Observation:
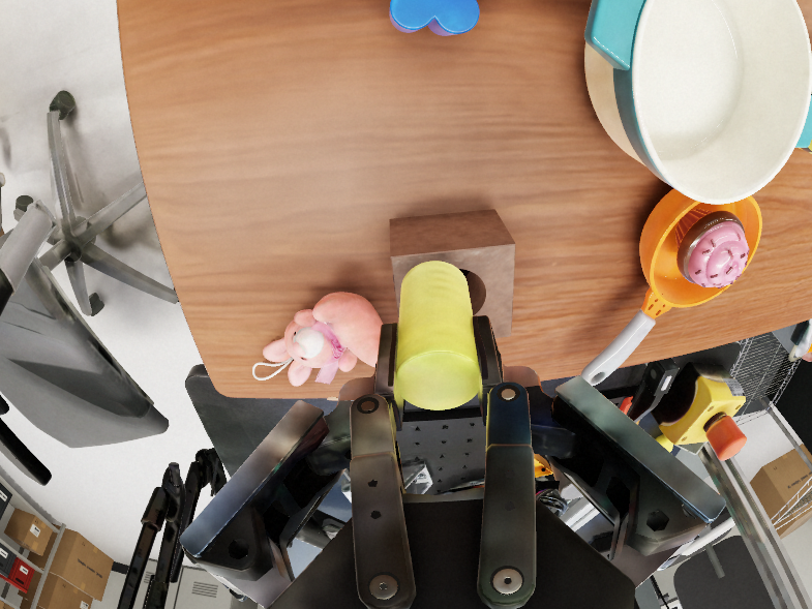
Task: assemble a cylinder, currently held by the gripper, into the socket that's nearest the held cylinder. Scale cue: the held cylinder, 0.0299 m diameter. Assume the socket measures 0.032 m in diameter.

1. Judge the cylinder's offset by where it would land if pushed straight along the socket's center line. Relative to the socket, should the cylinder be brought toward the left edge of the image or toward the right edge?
It should be brought toward the right edge.

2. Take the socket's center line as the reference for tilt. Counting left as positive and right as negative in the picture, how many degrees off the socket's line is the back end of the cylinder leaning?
4°

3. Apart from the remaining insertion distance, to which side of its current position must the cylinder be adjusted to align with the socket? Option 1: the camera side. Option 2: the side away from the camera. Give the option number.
2

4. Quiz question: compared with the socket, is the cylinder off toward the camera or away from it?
Toward it
